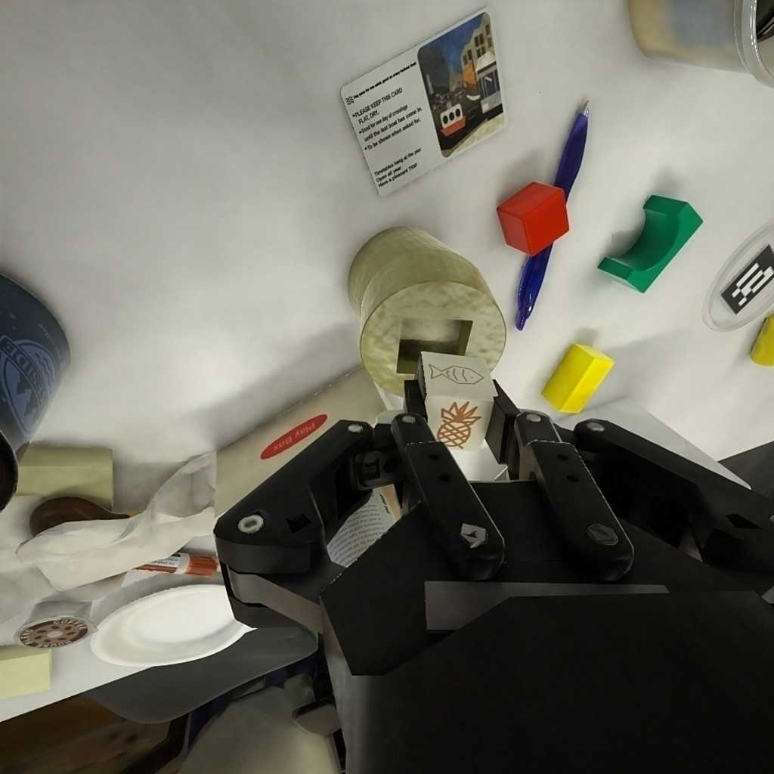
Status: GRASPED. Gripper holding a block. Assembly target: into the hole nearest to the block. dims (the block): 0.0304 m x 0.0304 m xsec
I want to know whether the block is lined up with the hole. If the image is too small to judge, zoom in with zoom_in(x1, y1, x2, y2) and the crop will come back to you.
zoom_in(340, 250, 540, 450)
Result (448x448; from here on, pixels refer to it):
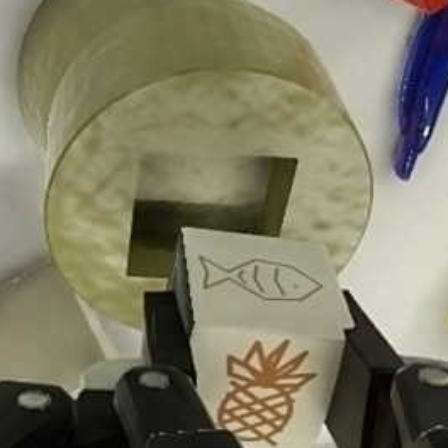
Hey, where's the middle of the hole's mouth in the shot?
(207, 220)
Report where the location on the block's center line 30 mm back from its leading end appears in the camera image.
(256, 390)
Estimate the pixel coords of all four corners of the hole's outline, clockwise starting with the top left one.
(139, 150), (299, 157), (268, 281), (125, 277)
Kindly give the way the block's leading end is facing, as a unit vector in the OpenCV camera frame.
[-0.01, -0.62, 0.78]
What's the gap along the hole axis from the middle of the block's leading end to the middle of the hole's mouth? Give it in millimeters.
22.7 mm
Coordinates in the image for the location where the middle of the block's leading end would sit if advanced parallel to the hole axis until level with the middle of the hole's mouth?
(221, 229)
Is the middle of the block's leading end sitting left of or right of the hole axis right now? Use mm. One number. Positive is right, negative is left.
2.8
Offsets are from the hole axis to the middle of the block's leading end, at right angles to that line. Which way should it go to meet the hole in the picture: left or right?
Left
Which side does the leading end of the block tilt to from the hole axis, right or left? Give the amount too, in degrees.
0 degrees
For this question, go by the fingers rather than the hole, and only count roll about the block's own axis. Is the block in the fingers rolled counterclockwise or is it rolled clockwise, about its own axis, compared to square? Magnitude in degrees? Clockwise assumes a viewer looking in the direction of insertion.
clockwise, 7 degrees
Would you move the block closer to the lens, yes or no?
Yes
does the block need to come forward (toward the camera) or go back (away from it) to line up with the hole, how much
forward, 3.4 mm
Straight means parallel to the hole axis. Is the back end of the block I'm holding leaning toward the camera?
Yes.
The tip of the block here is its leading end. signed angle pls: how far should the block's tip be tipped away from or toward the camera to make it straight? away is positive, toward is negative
-3°
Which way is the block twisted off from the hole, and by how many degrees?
Clockwise, 4°
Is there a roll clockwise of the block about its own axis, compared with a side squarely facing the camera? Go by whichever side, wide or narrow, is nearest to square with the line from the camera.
yes
